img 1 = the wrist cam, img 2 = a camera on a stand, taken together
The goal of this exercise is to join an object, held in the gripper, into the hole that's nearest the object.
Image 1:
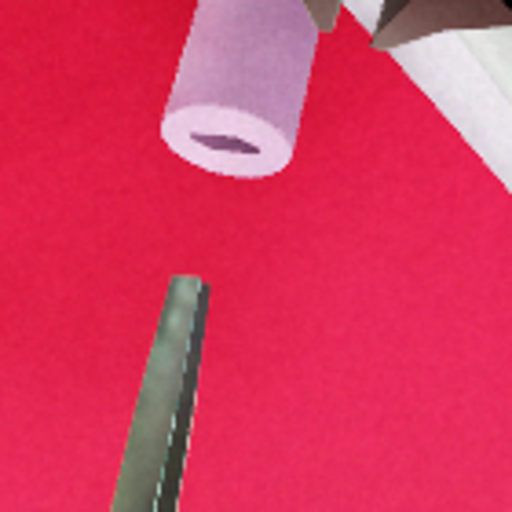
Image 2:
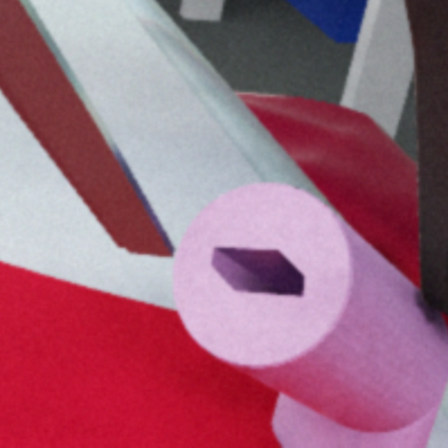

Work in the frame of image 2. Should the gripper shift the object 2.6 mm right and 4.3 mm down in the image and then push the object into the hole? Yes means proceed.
No. That move goes the wrong way. Swing the object's tail end 10° left and 10° down in the image, pivoting on its leading end. Shift the object 2.6 mm right and 4.3 mm up in the image. Then slide it straight in.
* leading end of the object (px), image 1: (191, 279)
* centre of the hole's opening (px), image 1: (225, 143)
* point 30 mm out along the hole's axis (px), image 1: (183, 303)
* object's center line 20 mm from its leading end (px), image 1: (170, 383)
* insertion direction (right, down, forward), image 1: [0.24, -0.91, 0.33]
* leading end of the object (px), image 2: (147, 249)
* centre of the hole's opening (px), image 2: (256, 270)
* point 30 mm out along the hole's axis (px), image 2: (136, 185)
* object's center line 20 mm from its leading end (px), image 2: (76, 143)
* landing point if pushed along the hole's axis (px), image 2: (241, 309)
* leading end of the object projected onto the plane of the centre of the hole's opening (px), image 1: (223, 157)
